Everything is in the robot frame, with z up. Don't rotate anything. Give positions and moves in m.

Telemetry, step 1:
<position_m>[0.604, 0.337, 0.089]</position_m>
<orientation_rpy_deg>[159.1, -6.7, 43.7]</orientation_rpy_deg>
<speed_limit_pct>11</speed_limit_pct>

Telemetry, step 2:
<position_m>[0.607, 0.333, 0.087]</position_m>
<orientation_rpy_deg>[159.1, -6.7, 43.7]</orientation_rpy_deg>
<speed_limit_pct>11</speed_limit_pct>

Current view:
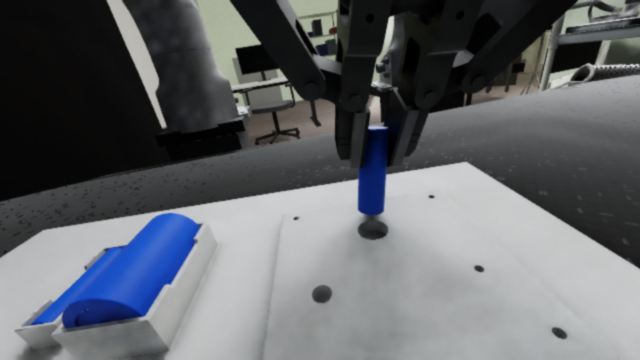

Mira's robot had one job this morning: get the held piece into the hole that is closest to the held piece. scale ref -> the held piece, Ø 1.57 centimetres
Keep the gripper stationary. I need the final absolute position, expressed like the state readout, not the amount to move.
[0.607, 0.333, 0.087]
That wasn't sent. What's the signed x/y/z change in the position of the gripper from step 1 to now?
[0.003, -0.004, -0.002]
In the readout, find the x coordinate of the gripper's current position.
0.607 m
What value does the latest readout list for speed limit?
11%
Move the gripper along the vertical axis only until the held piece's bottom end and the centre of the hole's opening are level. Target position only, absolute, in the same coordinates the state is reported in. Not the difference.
[0.607, 0.333, 0.081]
